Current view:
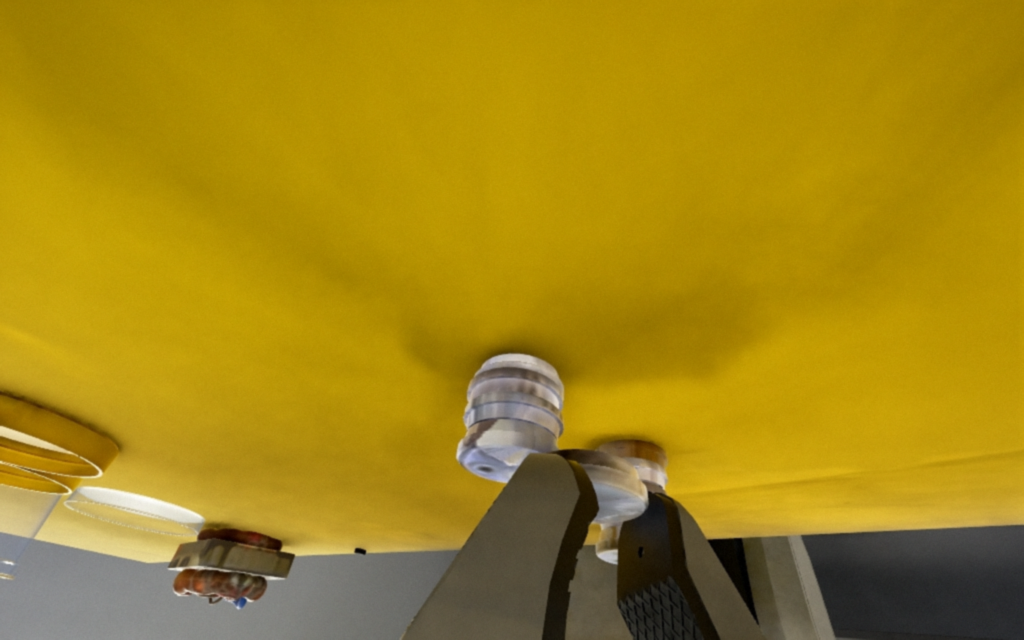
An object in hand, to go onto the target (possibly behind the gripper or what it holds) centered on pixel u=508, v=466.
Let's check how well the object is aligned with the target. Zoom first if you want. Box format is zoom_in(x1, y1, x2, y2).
zoom_in(350, 160, 830, 640)
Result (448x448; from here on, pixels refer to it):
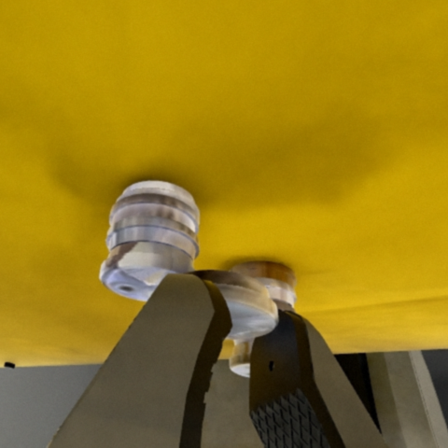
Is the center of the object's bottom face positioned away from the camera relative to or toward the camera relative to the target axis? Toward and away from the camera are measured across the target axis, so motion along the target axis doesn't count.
Toward
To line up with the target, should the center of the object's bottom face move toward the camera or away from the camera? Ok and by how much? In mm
7.8 mm away
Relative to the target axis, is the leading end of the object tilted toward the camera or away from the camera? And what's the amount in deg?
1.4° away
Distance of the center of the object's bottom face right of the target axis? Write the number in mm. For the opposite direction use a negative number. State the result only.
16.9
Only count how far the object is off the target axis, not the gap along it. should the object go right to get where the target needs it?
no
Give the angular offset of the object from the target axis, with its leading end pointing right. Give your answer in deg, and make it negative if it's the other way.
0.5
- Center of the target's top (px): (148, 286)
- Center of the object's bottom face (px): (217, 292)
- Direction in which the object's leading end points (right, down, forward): [0.12, -0.72, 0.68]
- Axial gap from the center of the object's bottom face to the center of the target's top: 2.7 mm
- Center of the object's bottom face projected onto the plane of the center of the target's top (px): (217, 280)
